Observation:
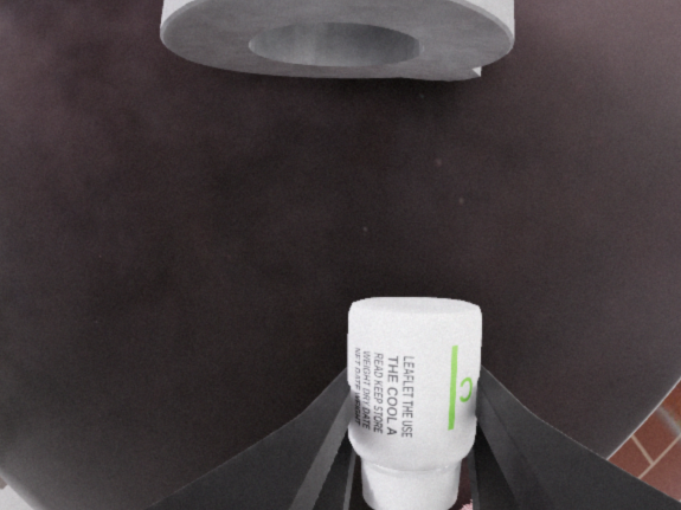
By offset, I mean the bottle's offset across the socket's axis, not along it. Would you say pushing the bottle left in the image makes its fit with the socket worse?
No

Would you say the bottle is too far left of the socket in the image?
No

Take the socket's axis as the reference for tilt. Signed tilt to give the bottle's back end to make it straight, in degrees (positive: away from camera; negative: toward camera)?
+15.3°

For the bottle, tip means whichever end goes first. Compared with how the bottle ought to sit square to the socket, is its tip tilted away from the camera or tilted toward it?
Away from the camera

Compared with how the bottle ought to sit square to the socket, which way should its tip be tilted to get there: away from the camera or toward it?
Toward it

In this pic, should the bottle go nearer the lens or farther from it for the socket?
Nearer

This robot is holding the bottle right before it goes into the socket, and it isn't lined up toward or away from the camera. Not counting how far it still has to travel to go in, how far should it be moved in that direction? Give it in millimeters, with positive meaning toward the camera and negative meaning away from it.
+4 mm

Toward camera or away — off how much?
4 mm away from the camera.
